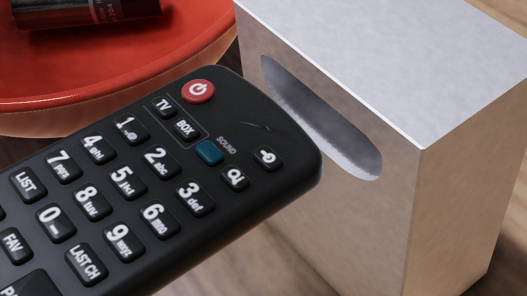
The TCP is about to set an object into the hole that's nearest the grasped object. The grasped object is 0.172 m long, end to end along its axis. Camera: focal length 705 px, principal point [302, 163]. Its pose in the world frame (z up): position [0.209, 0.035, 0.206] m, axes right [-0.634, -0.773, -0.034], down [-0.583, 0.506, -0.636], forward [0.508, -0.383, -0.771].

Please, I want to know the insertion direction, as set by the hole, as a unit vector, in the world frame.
[0.00, -1.00, 0.00]
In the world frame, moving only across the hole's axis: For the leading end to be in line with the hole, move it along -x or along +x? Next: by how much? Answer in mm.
-x, 3.4 mm
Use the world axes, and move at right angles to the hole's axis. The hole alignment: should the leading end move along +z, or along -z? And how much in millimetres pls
-z, 5.8 mm
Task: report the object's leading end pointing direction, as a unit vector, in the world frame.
[0.00, -1.00, 0.01]
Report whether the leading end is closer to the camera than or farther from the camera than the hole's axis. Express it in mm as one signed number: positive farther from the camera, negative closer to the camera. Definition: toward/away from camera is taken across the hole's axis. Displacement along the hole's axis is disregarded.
-2.5
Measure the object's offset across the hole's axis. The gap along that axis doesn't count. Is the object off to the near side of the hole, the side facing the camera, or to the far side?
near
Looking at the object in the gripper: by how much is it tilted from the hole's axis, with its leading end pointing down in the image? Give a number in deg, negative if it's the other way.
-1
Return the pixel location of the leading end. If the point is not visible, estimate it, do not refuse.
[278, 116]
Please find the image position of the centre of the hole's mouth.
[317, 122]
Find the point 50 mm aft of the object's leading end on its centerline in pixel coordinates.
[97, 230]
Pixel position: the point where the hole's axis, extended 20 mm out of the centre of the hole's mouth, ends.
[254, 162]
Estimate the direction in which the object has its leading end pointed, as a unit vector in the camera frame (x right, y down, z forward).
[0.77, -0.52, 0.38]
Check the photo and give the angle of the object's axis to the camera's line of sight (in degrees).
67°
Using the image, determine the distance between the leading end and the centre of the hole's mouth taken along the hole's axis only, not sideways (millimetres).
9.2 mm
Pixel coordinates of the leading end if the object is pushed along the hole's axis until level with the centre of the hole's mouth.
[308, 98]
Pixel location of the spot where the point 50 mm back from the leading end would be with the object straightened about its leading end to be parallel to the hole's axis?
[96, 228]
